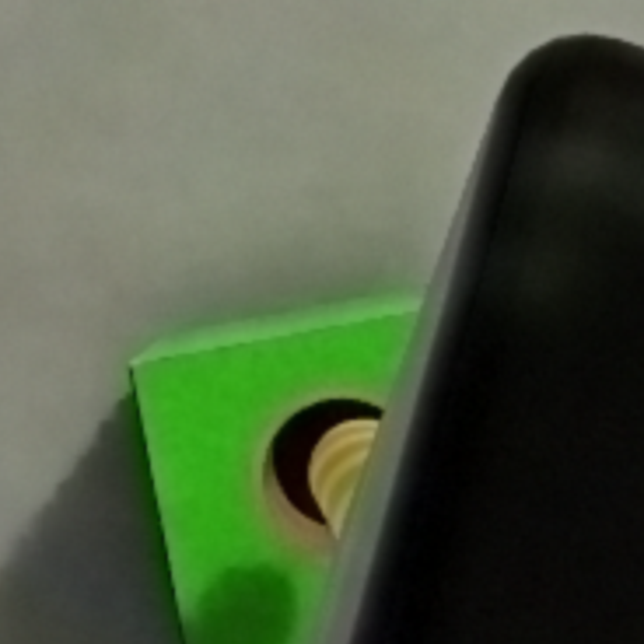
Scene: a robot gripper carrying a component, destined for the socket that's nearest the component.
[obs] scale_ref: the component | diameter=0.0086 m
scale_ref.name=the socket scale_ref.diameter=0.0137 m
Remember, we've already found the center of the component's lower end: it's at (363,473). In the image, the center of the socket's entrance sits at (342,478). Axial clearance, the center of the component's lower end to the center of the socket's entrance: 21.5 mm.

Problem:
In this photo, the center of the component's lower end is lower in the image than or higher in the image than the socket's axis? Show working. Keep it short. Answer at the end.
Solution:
Leading end at (363,473), socket at (342,478)
Gap along the axis ≈ 21.5 mm
Pushed straight in, it lands at (367,445)
Its miss has a component of 32.5 px toward the top of the picture
Scale that way ≈ 11.57 px/mm
Offset = 32.5 / 11.57 = 2.8 mm
Answer: Higher

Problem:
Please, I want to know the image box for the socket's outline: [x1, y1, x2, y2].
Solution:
[262, 398, 422, 557]

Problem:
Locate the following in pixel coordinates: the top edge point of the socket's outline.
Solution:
(342,398)

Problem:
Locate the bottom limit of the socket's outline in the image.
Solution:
(341,557)

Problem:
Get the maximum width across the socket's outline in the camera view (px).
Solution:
160 px

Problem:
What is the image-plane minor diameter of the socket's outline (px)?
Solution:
158 px

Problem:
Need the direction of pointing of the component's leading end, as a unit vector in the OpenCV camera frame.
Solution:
[0.00, -0.07, 1.00]
